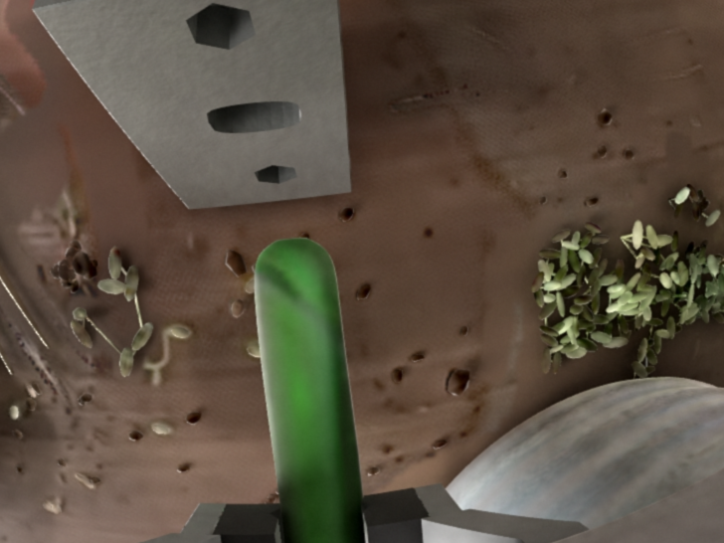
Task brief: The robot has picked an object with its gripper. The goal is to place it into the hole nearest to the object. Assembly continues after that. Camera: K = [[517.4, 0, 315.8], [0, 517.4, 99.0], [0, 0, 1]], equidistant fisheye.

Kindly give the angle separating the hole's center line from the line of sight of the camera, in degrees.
59°
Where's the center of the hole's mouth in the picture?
(254, 118)
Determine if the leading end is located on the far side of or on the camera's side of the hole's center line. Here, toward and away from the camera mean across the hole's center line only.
Camera's side
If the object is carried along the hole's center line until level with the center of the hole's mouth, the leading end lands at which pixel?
(281, 104)
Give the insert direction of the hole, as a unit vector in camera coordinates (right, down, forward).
[-0.09, -0.84, 0.53]
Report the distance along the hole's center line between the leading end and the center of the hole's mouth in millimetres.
30.9 mm
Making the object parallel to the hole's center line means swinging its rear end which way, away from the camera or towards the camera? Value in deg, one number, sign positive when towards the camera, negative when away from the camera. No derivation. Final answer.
-1
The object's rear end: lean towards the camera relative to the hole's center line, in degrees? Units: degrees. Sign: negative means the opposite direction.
+1
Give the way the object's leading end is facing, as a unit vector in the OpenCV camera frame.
[-0.10, -0.84, 0.54]
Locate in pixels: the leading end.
(291, 241)
